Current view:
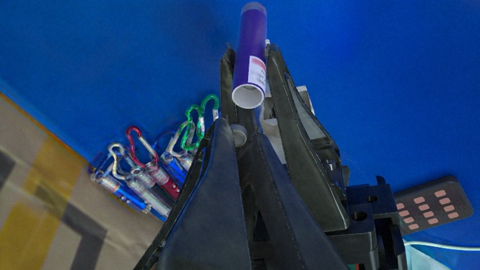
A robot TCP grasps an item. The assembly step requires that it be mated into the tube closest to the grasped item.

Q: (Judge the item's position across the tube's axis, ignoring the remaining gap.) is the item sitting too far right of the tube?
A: no
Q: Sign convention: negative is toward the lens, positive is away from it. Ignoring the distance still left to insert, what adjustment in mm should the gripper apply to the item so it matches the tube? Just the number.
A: -3
